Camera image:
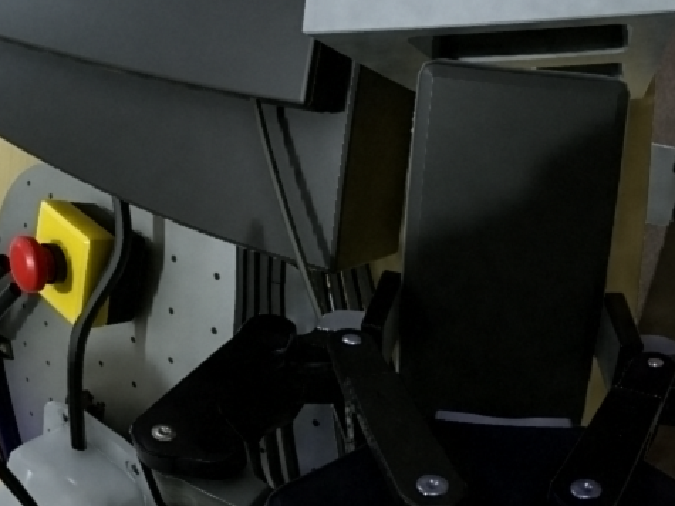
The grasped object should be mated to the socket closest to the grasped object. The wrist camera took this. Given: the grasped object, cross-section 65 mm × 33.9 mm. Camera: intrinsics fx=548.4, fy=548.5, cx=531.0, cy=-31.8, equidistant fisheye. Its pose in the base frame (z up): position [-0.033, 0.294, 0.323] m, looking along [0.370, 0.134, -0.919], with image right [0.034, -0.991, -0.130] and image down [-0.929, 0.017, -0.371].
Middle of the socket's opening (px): [523, 46]
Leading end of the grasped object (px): [525, 68]
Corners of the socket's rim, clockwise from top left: [401, 36], [634, 22], [628, 52], [436, 63]
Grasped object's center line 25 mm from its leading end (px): [517, 144]
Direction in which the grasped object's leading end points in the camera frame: [0.10, -0.98, 0.16]
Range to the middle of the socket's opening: 17.6 cm
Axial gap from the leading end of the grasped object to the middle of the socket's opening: 6.6 mm
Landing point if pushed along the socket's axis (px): [524, 48]
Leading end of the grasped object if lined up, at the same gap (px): [523, 66]
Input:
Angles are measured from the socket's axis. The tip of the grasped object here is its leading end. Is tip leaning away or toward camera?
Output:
toward
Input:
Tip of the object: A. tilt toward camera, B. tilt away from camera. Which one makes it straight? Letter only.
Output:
B
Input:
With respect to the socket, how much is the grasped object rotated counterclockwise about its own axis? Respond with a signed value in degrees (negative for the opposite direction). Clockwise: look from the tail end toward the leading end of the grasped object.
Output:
-11
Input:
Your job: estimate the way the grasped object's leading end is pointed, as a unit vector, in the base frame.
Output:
[0.97, -0.10, 0.20]
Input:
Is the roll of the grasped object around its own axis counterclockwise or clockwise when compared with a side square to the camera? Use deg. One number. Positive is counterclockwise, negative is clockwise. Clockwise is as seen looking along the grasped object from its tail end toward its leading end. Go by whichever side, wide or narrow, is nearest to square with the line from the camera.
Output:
-3
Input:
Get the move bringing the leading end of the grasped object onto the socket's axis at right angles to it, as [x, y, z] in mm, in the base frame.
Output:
[0.0, 0.0, 3.1]
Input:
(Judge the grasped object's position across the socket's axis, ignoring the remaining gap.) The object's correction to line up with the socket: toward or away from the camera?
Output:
Toward
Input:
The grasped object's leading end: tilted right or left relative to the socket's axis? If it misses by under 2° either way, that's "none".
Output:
Right
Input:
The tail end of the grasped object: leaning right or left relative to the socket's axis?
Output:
Left
